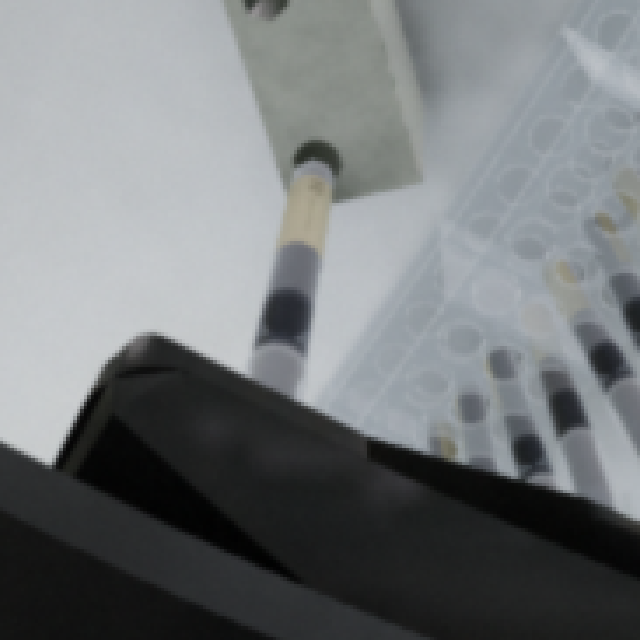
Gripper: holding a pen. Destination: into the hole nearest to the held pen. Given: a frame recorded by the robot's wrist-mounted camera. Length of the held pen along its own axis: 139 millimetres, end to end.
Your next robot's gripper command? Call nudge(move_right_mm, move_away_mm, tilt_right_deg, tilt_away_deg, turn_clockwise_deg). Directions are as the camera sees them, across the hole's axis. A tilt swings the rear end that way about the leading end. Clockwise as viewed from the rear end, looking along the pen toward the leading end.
nudge(-0.1, -2.3, -2, -2, 0)
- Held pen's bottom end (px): [314, 175]
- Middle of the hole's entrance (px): [317, 163]
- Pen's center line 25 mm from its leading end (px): [305, 222]
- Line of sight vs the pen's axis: 25°
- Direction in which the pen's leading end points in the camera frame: [0.13, -0.42, 0.90]
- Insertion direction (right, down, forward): [0.16, -0.38, 0.91]
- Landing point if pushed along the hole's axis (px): [315, 172]
